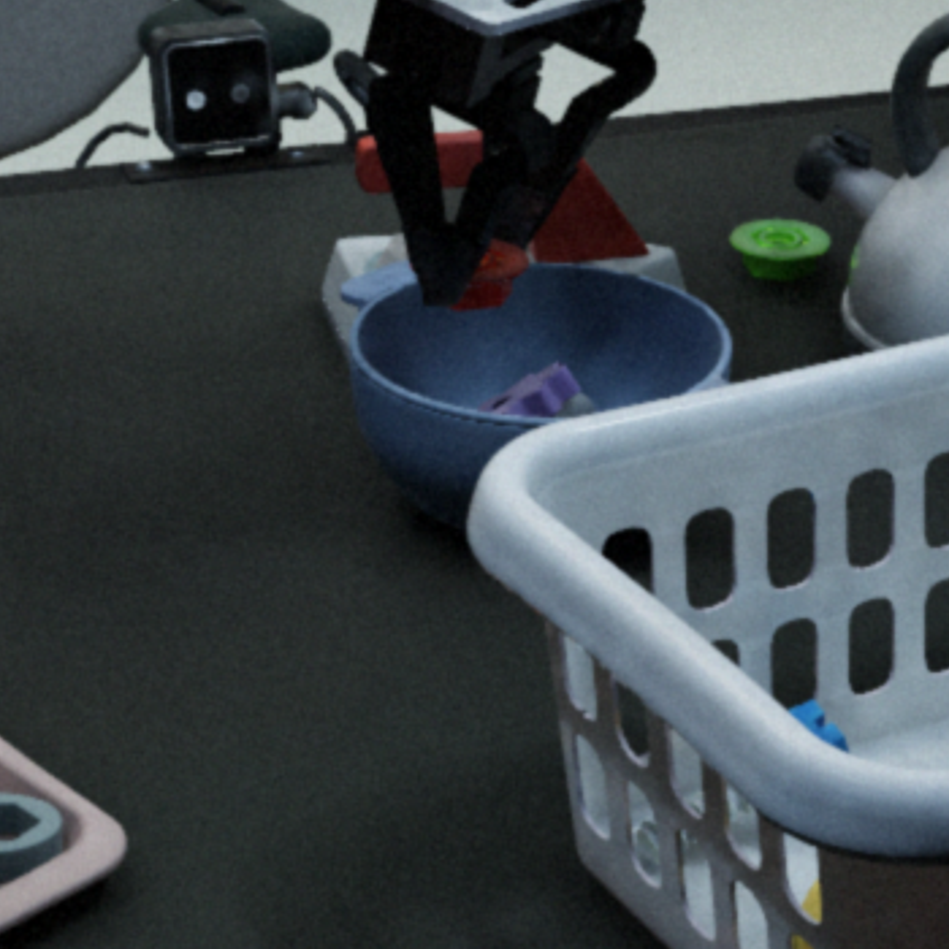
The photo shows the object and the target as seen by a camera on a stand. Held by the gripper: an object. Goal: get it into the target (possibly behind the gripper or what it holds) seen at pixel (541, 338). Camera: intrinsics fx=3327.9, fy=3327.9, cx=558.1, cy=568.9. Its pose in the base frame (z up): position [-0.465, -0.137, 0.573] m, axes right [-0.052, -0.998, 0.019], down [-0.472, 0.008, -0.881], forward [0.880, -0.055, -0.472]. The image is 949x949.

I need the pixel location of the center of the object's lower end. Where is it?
[470, 295]
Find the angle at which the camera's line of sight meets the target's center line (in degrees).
66°
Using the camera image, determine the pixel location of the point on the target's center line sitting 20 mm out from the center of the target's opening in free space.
[542, 279]
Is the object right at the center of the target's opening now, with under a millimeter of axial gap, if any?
No
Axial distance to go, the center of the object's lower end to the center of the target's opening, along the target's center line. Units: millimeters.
12.0 mm
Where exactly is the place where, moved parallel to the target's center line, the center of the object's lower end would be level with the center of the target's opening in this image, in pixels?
[469, 330]
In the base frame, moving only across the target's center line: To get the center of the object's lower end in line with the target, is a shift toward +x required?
No
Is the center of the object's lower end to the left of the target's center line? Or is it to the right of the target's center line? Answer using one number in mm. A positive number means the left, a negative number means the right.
22.4
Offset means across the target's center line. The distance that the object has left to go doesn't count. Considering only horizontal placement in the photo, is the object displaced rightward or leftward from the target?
It's displaced leftward.
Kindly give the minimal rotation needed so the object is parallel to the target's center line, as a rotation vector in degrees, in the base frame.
[1, -1, 0]
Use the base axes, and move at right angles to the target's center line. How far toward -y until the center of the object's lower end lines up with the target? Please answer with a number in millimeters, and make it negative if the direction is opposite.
22.1
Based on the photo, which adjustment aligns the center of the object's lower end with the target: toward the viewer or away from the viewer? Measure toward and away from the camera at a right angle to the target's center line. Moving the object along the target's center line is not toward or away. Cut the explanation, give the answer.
Toward
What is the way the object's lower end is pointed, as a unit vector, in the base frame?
[-0.02, -0.02, -1.00]
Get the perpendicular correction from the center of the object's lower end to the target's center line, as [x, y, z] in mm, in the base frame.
[-6.4, -22.1, 0.0]
